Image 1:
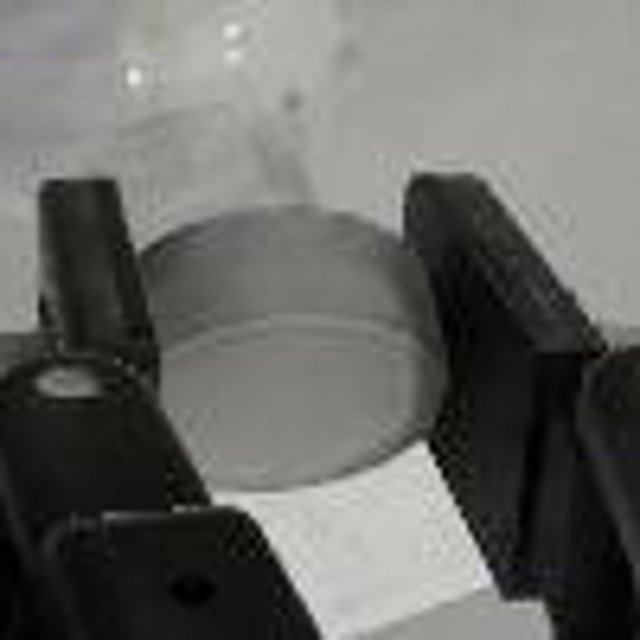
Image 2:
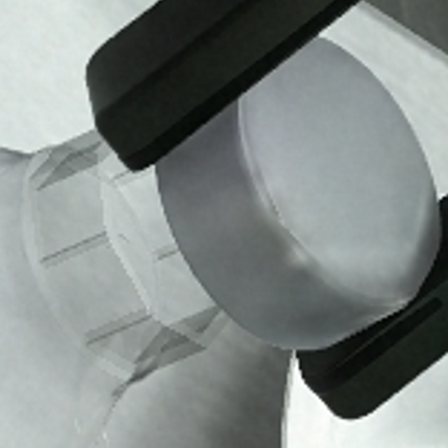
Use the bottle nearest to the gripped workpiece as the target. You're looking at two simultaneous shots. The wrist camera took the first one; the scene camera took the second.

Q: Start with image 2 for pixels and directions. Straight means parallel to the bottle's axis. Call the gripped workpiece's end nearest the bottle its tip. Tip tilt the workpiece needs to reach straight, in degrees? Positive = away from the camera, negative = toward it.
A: -8°
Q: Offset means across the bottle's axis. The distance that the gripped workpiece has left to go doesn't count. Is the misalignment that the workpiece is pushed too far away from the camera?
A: Yes
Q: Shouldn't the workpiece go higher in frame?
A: Yes
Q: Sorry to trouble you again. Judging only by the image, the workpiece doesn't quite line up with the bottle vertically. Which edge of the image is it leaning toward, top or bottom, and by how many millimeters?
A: Bottom, 1.9 mm
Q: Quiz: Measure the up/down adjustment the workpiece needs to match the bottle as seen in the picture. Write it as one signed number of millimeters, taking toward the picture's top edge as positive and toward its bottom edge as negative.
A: +1.9 mm
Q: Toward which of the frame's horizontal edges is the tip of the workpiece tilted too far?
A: Toward the bottom edge
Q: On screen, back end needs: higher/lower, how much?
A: Lower, 4°
